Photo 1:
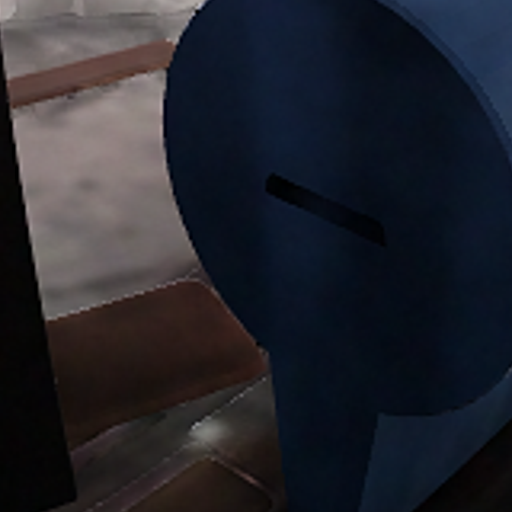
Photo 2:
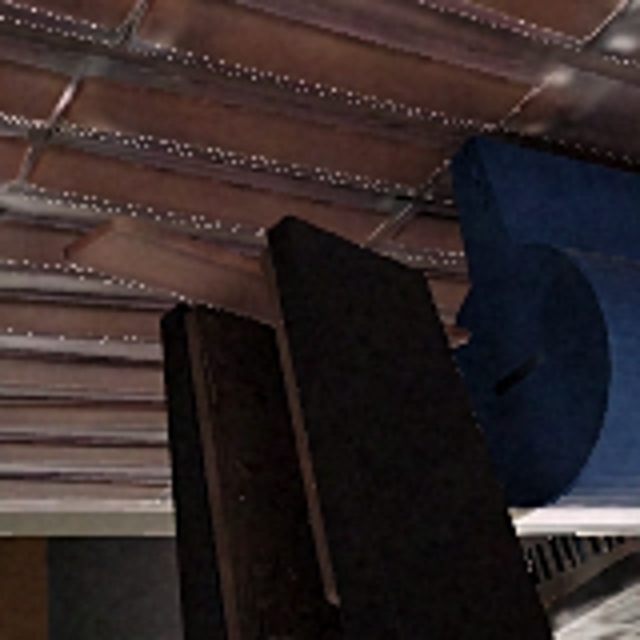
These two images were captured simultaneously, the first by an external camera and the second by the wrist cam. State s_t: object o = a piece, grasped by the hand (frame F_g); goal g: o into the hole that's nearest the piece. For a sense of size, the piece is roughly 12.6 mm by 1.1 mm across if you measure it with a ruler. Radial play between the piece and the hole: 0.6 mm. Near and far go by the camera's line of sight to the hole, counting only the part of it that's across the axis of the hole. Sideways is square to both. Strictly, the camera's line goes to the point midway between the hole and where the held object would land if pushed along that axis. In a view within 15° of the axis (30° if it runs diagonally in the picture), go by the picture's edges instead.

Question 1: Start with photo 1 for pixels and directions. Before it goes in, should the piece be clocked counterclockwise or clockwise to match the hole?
counterclockwise
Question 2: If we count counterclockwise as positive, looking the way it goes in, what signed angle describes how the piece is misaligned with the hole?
-5°
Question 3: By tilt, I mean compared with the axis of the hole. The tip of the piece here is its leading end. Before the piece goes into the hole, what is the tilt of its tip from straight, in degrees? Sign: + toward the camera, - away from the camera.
+11°
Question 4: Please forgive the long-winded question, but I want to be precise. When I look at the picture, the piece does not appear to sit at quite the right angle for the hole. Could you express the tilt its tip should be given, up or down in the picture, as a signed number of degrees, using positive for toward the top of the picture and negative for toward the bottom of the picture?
+12°
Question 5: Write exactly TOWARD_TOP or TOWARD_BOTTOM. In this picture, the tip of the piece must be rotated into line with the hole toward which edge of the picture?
TOWARD_TOP
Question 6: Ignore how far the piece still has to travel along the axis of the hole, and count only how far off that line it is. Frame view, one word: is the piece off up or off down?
down
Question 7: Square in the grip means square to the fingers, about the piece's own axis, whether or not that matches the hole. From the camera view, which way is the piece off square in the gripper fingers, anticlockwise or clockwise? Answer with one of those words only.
clockwise
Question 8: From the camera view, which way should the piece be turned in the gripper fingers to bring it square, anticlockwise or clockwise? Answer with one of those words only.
anticlockwise
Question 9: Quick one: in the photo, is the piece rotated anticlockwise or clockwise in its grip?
It's rotated clockwise in its grip.
